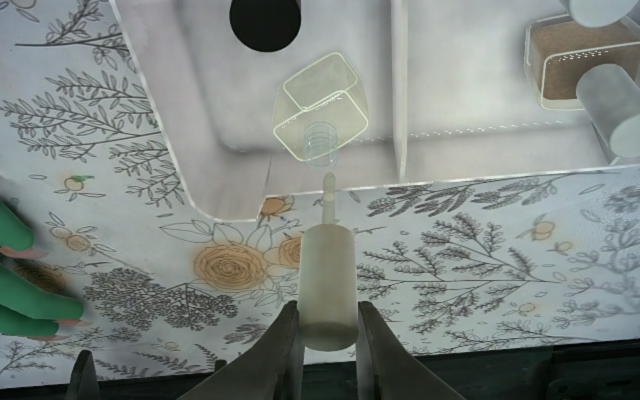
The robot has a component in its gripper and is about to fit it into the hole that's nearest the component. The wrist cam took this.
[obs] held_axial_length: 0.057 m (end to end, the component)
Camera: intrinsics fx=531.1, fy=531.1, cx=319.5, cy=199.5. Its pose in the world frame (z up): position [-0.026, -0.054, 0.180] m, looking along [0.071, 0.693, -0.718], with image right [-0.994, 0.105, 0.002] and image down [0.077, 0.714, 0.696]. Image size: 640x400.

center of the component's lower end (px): (329, 174)
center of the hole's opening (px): (320, 159)
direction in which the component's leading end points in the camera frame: [0.02, -0.73, 0.68]
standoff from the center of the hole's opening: 4.0 mm
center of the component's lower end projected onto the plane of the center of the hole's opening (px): (329, 166)
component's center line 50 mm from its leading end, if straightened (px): (332, 306)
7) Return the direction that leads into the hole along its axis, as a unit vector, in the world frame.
[0.00, 0.00, -1.00]
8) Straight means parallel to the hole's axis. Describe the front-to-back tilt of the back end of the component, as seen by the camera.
Leaning away from the camera
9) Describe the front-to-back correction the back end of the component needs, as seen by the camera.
Leaning toward the camera
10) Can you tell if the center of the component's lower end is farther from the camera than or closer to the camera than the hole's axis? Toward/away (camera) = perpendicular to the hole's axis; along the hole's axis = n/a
farther
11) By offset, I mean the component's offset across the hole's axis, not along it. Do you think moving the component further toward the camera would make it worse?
No
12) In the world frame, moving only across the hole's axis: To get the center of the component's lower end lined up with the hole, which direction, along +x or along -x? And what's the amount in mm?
+x, 2.4 mm
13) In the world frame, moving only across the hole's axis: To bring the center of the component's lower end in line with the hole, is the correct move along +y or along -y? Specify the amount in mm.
-y, 3.0 mm
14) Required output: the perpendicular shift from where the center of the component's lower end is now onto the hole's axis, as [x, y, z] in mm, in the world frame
[2.4, -3.0, 0.0]
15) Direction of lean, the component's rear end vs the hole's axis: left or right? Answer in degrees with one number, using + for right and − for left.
-1
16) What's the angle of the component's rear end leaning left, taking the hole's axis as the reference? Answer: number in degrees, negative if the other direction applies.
1
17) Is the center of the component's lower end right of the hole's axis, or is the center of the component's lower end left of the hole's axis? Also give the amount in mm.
right, 2.7 mm
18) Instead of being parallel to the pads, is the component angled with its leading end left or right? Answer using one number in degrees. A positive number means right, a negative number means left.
0
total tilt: 3°
